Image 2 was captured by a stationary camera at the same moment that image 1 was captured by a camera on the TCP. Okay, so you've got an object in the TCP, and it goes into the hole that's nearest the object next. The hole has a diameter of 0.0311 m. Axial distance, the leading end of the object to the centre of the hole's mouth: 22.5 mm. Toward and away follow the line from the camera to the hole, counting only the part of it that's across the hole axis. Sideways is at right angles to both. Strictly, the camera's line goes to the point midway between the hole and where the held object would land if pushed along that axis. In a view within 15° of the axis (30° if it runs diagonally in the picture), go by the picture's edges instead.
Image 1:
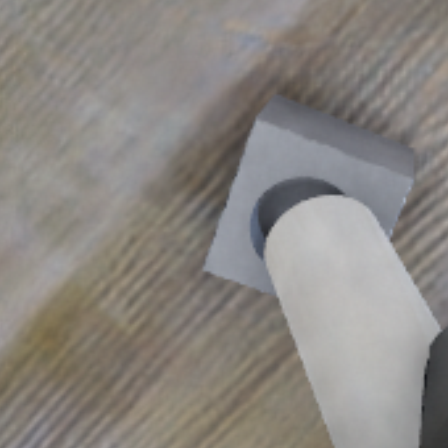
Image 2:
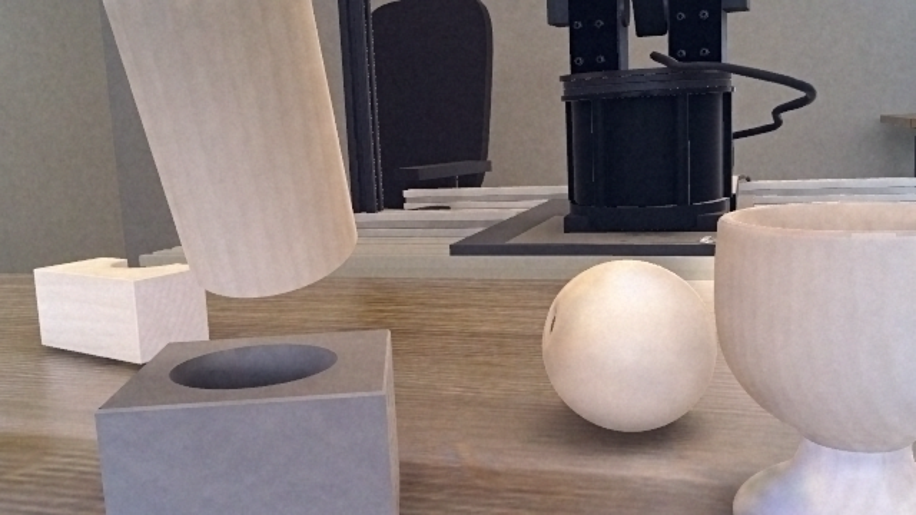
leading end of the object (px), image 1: (323, 246)
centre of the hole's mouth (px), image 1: (305, 230)
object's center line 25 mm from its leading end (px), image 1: (350, 303)
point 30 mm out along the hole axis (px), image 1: (290, 271)
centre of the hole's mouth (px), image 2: (254, 364)
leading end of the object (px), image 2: (274, 249)
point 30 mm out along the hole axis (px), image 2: (241, 206)
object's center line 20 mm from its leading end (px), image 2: (248, 149)
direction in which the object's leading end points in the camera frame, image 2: [0.11, 0.83, 0.54]
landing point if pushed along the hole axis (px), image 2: (284, 370)
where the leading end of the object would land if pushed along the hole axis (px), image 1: (332, 217)

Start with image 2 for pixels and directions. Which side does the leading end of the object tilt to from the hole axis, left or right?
right

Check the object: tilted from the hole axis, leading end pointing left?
no

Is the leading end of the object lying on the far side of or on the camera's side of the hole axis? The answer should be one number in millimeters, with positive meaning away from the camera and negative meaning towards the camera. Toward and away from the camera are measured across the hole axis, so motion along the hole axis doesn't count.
-6

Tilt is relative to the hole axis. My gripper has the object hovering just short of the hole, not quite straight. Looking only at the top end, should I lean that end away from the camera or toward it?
Away from the camera.

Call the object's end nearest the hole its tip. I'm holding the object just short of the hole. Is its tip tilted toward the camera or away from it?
Away from the camera.

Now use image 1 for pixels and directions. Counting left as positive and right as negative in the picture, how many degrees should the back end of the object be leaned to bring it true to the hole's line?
23°

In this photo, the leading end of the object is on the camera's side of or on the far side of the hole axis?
camera's side

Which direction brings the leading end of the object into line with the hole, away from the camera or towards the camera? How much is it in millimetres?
6 mm away
